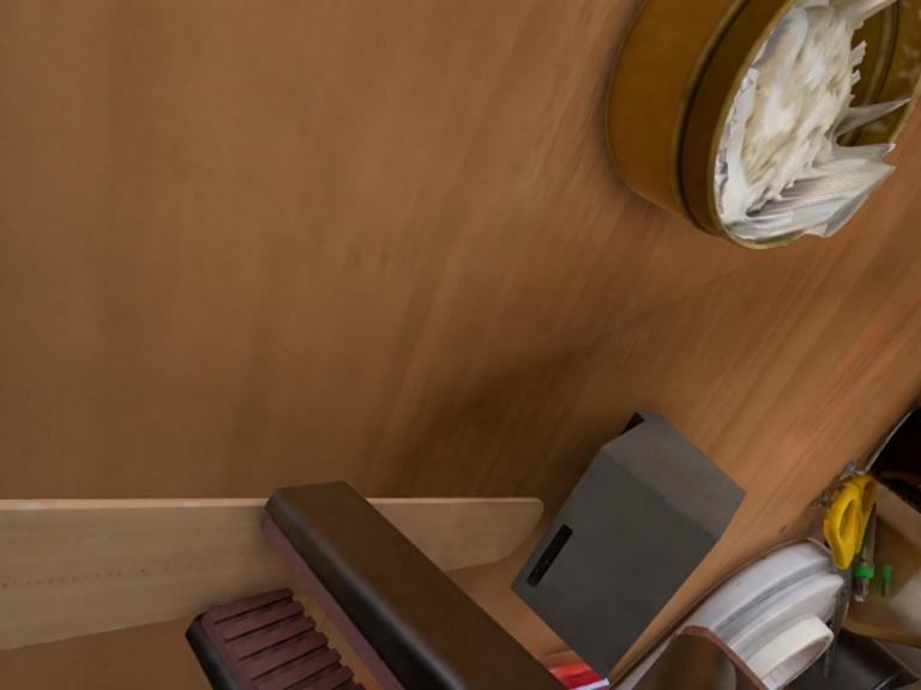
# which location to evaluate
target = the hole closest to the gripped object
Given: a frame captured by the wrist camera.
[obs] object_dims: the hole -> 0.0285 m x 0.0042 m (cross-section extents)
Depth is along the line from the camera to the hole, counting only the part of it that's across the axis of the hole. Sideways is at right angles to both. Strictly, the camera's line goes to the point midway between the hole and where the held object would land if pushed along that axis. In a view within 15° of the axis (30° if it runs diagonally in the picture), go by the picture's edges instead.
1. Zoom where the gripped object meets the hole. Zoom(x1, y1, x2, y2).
zoom(310, 350, 650, 690)
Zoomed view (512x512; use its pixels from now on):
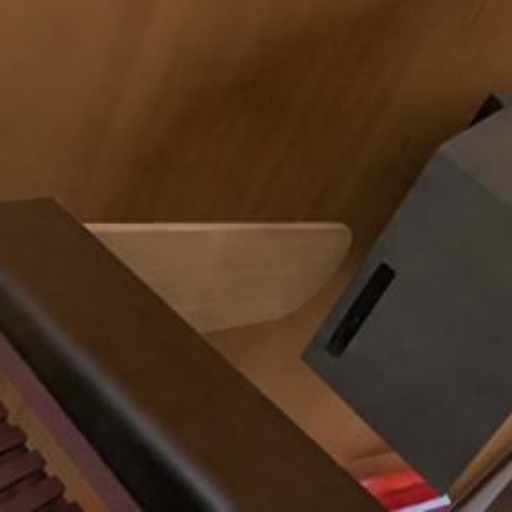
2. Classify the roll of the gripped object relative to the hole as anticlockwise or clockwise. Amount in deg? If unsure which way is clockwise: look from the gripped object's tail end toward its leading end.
anticlockwise, 0.6 deg
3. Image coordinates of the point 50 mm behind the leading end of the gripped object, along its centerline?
[208, 280]
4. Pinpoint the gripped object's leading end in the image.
[332, 269]
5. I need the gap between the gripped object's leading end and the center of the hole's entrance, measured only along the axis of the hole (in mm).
1.9 mm
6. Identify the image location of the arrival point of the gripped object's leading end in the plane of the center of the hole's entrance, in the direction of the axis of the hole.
[336, 266]
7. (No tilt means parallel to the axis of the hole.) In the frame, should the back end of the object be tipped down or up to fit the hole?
down
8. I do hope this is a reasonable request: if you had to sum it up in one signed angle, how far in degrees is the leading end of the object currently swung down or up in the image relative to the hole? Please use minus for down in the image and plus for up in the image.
-12.0°
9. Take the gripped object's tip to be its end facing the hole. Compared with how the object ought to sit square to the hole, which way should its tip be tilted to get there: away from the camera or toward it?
Toward it
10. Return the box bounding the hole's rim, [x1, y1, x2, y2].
[323, 260, 397, 361]
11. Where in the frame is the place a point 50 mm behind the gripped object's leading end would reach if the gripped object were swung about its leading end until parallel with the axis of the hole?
[201, 363]
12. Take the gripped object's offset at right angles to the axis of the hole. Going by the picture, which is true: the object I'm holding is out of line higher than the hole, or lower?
higher
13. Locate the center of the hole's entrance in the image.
[359, 311]
